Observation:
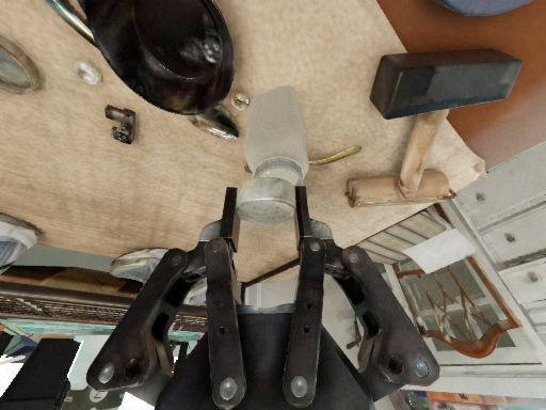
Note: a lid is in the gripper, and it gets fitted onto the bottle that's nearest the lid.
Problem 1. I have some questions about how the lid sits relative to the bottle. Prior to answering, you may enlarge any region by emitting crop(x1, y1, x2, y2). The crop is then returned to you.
crop(200, 100, 350, 250)
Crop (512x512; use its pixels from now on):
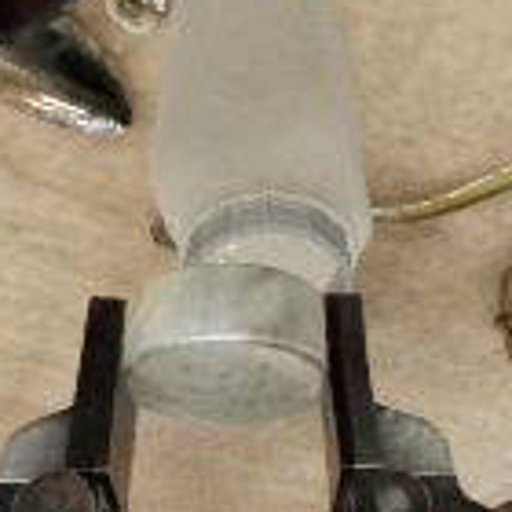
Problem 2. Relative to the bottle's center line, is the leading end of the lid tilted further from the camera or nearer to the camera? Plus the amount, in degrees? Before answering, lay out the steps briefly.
If it were straight, the lid would be seen about 49° from end-on
It's seen about 59° from end-on
Its tail end leans 59 - 49 = 10° further from the camera, so its leading end points nearer to the camera
Answer: Nearer, 10°
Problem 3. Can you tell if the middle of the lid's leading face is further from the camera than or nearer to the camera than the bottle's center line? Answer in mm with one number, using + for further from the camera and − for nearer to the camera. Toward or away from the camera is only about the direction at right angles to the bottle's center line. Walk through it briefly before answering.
Leading end at [226, 317], bottle at [268, 289]
Gap along the axis ≈ 7.9 mm
Pushed straight on, it lands at [226, 288]
Its miss has a component of 0.8 px nearer to the camera
Scale that way ≈ 3.34 px/mm
Offset = 0.8 / 3.34 = 0.2 mm
Answer: -0.2
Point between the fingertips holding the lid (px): [227, 317]
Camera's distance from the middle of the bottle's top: 15.3 cm
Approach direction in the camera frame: [-0.01, -0.79, 0.61]
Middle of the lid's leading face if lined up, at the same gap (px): [269, 318]
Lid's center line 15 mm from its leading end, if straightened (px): [225, 378]
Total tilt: 10°
